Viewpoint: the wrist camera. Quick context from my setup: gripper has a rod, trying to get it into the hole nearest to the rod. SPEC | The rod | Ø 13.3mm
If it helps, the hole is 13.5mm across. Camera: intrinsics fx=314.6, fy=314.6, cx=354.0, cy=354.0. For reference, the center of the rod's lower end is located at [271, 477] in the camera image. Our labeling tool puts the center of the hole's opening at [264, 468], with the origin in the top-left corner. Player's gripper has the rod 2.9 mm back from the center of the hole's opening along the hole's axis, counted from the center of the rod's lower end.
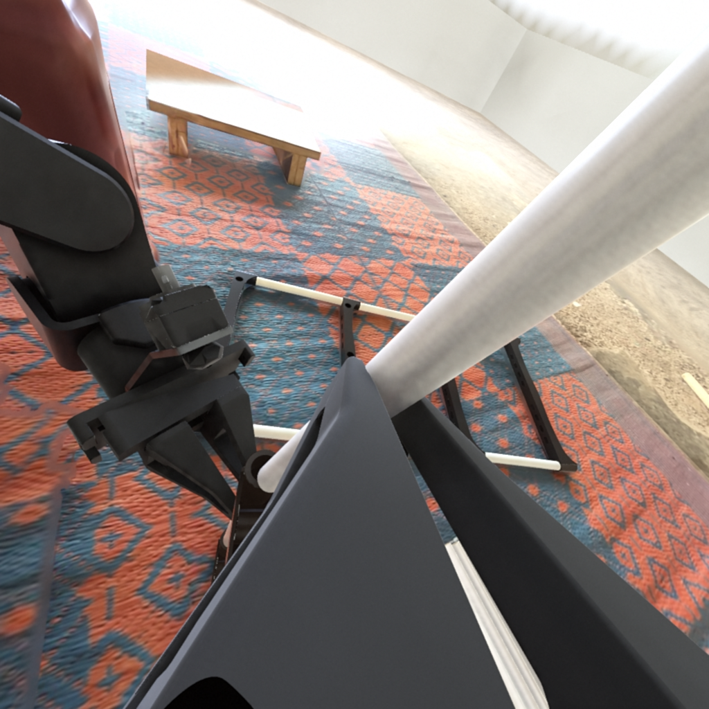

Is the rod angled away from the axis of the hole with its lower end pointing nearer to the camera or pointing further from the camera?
Further
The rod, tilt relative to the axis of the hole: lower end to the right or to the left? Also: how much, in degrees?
7.0° left
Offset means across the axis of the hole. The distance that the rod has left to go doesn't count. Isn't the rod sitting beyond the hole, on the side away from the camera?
No
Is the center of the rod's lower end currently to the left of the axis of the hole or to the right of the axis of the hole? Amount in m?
0.005 m right
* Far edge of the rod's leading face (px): [278, 464]
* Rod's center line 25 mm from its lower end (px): [286, 465]
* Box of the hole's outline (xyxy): [250, 454, 278, 482]
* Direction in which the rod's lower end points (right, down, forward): [-0.45, 0.49, 0.75]
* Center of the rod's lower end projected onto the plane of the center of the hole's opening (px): [270, 479]
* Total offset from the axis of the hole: 0.006 m
